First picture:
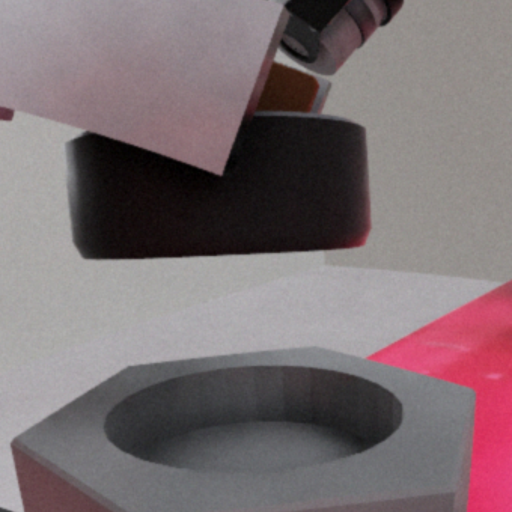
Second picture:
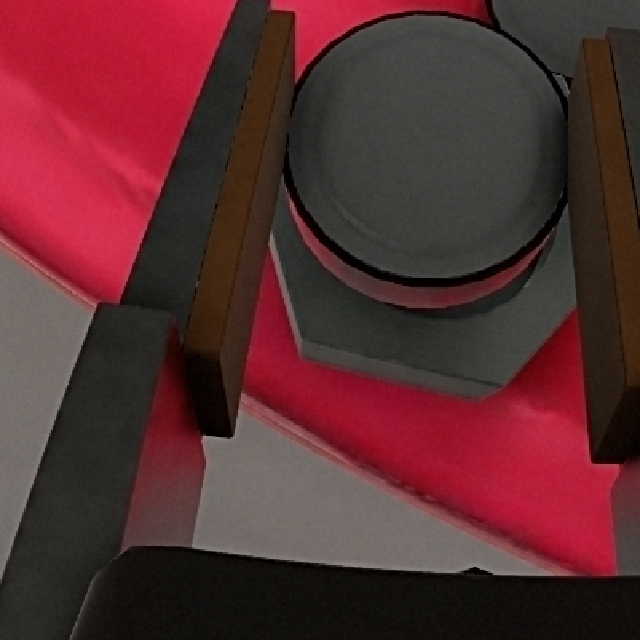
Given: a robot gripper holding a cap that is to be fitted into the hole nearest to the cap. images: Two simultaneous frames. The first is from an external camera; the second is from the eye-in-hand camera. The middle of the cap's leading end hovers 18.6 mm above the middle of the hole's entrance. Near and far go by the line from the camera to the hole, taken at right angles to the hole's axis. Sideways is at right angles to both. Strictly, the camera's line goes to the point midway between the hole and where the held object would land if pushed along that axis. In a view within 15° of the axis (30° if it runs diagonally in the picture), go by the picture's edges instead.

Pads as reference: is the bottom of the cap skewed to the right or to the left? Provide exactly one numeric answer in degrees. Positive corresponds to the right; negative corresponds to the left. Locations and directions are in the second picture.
0
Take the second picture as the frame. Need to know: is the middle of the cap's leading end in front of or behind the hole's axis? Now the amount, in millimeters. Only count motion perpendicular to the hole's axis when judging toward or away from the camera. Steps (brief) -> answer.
The second picture: bottom at (424, 179), hole at (441, 200)
The first picture: bottom at (222, 246), hole at (253, 408)
Let g be the gap along the axis, d the offset away from the second picture's camera, and s the offset to the right in the second picture
s ≈ -3.4 mm
In the second picture it looks 1.4 mm out along the axis: 0.31 g + 0.95 d + 0.04 s = 1.4
In the first picture it looks 19.3 mm out along the axis: 0.94 g - 0.18 d - 0.29 s = 19.3
Solving: g = 18.6 mm, d = -4.5 mm
Final answer: In front, 4.5 mm
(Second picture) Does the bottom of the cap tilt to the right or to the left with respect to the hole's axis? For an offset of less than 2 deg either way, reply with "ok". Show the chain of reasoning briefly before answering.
Bottom at (424, 179)
10 mm back along its center line: (428, 151)
If it were straight, that would be at (434, 153)
The difference has a component of 6.5 px to the left
At about 8.43 px/mm, that's 6.5 / 8.43 = 0.8 mm
Its rear end leans asin(0.8 / 10) = 5° that way, so its bottom points to the right
Final answer: Right
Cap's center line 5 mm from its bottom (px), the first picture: (219, 205)
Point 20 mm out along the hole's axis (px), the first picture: (239, 239)
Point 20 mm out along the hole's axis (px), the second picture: (463, 157)
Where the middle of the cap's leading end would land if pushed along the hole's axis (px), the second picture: (408, 216)
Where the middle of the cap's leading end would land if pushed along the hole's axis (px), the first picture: (236, 395)
